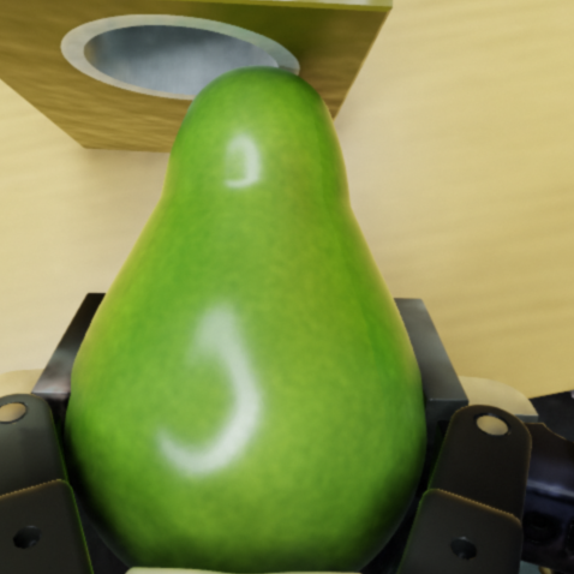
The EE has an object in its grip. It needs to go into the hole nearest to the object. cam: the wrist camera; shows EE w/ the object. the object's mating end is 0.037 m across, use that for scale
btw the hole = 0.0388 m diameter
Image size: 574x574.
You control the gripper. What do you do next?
Move the object 15.9 mm left. Then push it straight in.
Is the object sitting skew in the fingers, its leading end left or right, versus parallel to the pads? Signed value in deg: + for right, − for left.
1.2
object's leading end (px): (260, 72)
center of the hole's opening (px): (182, 65)
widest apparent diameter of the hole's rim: 196 px
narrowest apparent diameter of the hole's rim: 67 px
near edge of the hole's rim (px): (177, 26)
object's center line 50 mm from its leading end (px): (249, 320)
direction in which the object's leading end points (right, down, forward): [0.04, -0.99, 0.09]
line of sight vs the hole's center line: 70.7°
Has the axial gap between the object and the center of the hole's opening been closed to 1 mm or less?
yes
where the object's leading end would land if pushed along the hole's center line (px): (260, 70)
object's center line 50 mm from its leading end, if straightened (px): (247, 320)
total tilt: 1.3°
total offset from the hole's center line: 15.9 mm
